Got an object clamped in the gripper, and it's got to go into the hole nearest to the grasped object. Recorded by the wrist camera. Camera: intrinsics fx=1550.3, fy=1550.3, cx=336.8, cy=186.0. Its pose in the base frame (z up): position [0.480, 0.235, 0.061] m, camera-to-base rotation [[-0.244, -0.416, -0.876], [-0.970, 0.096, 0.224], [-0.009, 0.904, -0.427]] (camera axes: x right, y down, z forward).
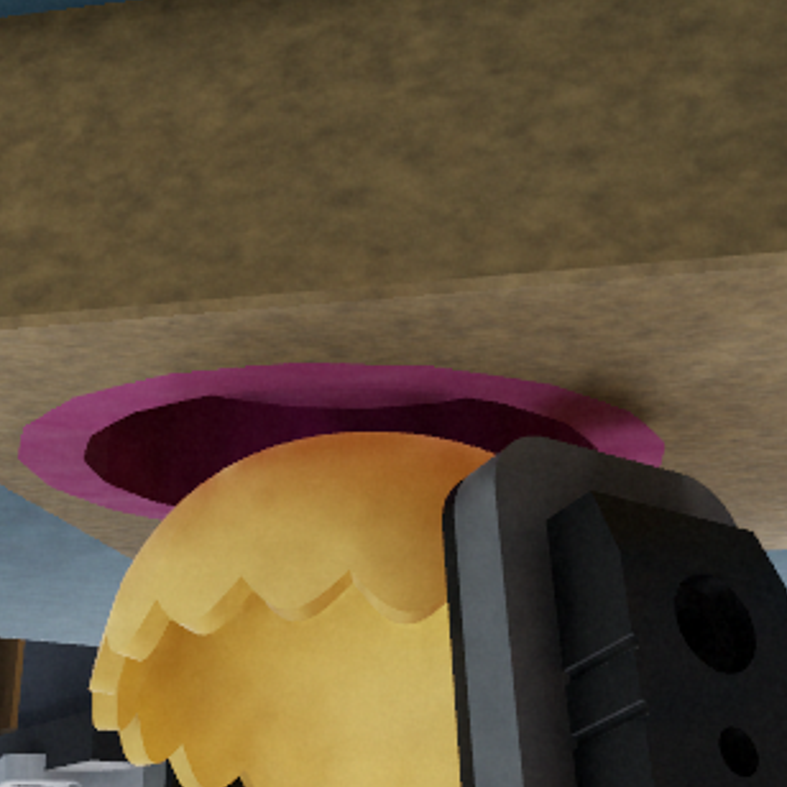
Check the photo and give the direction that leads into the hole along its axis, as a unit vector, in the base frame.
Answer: [0.00, 0.00, -1.00]

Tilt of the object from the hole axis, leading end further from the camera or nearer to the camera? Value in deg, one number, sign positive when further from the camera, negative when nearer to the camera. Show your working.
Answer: If it were straight, the object would be seen about 76° from end-on
It's seen about 61° from end-on
Its rear end leans 76 - 61 = 15° nearer to the camera, so its leading end points further from the camera
Answer: 15

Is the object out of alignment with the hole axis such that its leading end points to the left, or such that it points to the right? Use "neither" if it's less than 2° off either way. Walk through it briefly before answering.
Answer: Leading end at (392,506)
20 mm back along its center line: (378,731)
If it were straight, that would be at (393,748)
The difference has a component of 16.6 px to the left
At about 12.38 px/mm, that's 16.6 / 12.38 = 1.3 mm
Its rear end leans asin(1.3 / 20) = 4° that way, so its leading end points to the right
Answer: right

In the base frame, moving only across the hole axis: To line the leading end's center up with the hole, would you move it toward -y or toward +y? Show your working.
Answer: Move to the right ≈ -4.6 mm, along [-0.23, -0.97, 0.00]
Move further from the camera ≈ 0.2 mm, along [-0.97, 0.23, 0.00]
y: -4.6 × -0.97 + 0.2 × 0.23 = 4.5 mm
Answer: +y

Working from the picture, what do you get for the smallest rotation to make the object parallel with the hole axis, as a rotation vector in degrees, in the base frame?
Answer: [0, -16, 0]

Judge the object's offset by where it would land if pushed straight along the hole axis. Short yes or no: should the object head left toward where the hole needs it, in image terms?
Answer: Yes

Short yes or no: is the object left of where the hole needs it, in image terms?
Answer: No

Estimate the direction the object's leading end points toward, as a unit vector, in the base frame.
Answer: [-0.27, -0.01, -0.96]

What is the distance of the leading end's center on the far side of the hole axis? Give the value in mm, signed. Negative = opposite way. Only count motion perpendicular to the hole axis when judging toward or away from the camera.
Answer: -0.2

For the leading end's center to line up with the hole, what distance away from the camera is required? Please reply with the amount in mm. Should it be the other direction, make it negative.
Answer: 0.2

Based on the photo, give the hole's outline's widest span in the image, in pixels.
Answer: 512 px

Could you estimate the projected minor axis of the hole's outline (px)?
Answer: 137 px

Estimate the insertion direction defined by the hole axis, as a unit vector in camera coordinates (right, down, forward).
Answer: [0.01, -0.90, 0.43]

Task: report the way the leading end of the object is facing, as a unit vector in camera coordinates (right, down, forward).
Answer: [0.08, -0.76, 0.65]

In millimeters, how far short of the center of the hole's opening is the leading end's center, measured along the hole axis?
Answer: 3.7 mm

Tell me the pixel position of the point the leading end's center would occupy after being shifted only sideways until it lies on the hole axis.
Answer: (340,507)

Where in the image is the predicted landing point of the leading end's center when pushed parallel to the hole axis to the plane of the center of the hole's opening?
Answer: (392,465)

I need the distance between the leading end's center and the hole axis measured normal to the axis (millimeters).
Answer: 4.6 mm
